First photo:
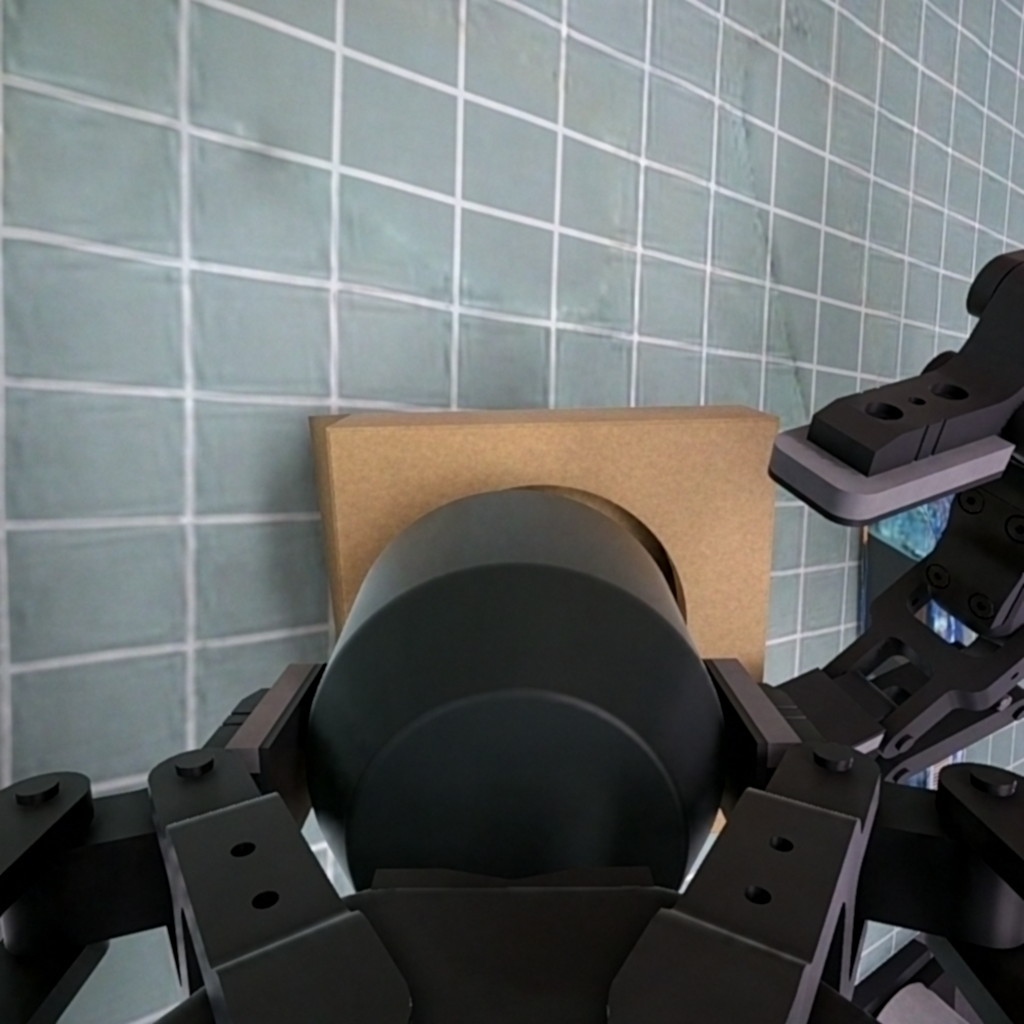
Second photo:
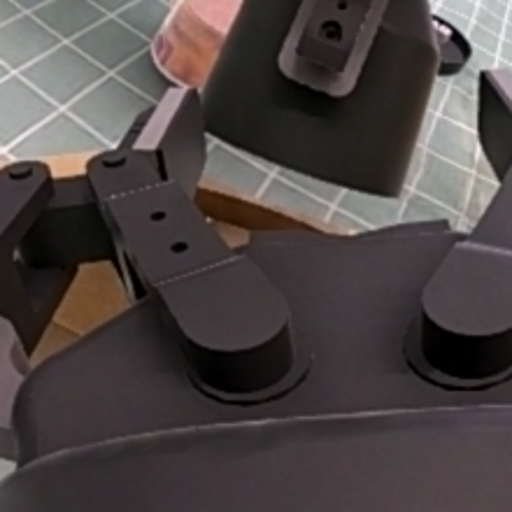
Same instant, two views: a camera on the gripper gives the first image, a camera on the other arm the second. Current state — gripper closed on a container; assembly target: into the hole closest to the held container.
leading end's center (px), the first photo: (514, 651)
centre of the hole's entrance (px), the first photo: (540, 627)
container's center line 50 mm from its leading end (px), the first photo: (516, 773)
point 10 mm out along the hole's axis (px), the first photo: (542, 643)
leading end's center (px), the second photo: (294, 158)
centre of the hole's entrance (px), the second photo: (254, 224)
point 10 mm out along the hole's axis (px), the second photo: (263, 197)
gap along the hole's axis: 25.3 mm
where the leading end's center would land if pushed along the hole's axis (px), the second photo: (269, 226)
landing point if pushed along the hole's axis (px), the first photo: (514, 611)
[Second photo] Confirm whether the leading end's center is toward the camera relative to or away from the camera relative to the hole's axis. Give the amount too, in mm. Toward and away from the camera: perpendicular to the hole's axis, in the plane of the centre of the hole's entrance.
away, 6.7 mm
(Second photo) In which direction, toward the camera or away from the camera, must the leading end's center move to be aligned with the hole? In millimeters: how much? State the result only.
toward, 6.7 mm
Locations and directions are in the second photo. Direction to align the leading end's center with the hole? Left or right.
left
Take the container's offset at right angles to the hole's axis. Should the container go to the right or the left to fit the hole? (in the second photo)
It should go to the left.
